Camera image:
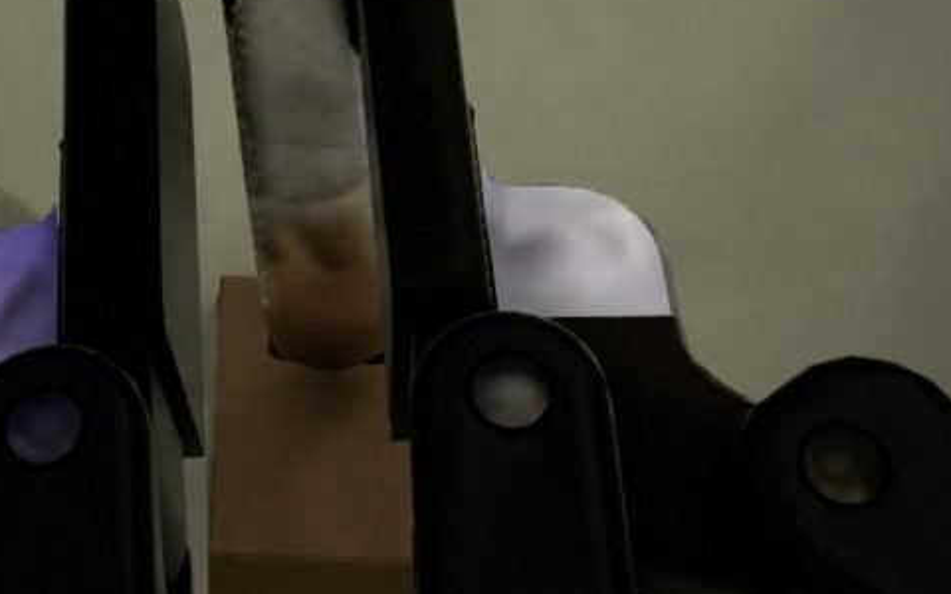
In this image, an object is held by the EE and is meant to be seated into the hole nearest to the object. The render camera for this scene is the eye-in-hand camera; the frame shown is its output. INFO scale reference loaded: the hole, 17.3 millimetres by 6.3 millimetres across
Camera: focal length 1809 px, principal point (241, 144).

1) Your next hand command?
Tilt the object's back end 4.3° right and 13.8° away from the camera, pivoting on its leading end. Twist it 5.2° clockwise, as seen from its back end. Move the object 4.5 mm away from the camera. Then slide it straight in.
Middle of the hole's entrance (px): (334, 342)
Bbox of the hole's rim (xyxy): [268, 321, 401, 364]
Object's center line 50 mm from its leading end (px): (316, 208)
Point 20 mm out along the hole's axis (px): (343, 256)
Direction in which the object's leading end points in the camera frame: [0.09, 0.42, 0.91]
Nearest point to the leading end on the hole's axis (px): (336, 328)
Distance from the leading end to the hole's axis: 4.6 mm
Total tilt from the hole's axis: 14.4°
